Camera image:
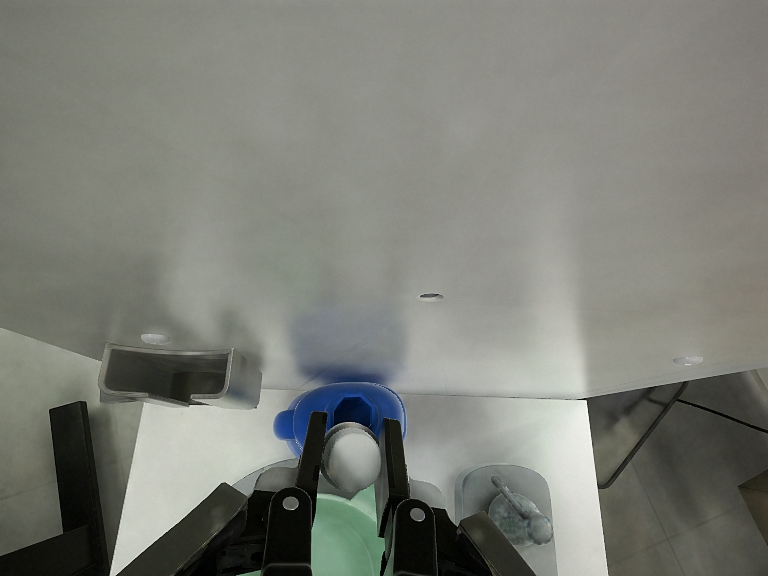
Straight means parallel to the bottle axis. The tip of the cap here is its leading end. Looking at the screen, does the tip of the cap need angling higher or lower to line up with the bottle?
Lower
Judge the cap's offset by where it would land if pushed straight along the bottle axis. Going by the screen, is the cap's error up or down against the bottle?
The error is down on the screen.
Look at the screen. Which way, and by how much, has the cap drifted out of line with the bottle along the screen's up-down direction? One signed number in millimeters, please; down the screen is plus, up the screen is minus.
+14.8 mm
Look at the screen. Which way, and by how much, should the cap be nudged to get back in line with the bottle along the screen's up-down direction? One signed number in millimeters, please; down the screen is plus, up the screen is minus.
-14.8 mm
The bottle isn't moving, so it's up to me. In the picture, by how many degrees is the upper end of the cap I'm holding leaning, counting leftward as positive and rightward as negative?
-4°
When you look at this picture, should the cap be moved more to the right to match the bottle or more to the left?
right
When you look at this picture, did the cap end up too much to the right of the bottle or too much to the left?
left
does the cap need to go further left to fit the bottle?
no
